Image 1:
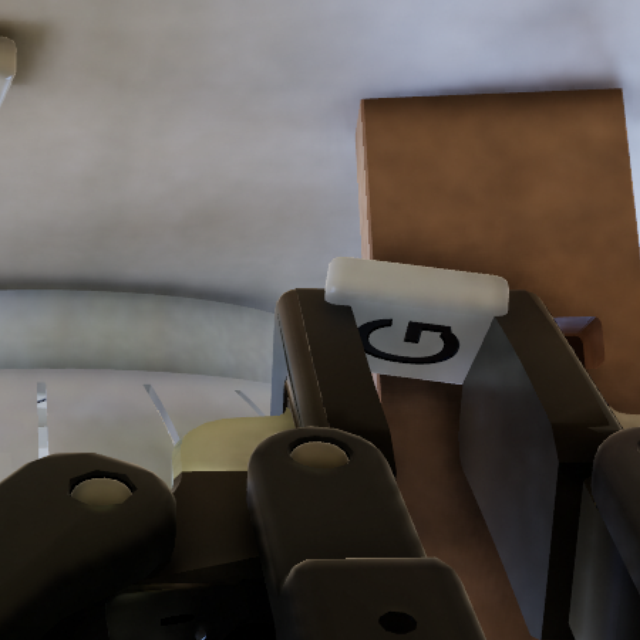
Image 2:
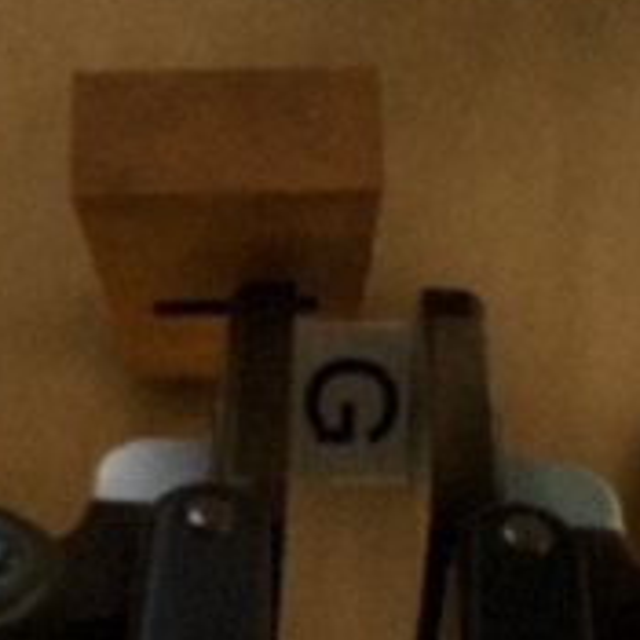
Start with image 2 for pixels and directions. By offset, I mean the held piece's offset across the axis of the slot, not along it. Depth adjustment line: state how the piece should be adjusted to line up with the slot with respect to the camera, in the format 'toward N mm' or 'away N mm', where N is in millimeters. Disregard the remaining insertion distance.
away 1.8 mm
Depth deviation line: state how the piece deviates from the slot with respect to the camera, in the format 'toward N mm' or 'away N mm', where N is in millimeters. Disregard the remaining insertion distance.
toward 1.8 mm
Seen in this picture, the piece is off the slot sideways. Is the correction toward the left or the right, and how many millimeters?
Toward the left, 14.0 mm
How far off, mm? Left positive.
-14.0 mm
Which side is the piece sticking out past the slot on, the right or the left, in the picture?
right
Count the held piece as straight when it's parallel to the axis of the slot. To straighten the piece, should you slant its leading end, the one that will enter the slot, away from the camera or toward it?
away
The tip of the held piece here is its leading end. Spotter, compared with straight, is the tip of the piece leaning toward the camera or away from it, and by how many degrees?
Toward the camera, 15°
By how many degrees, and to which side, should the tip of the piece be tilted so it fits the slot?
4° to the left
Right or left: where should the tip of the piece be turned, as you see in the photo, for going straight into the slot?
left
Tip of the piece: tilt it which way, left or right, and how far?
4° to the left
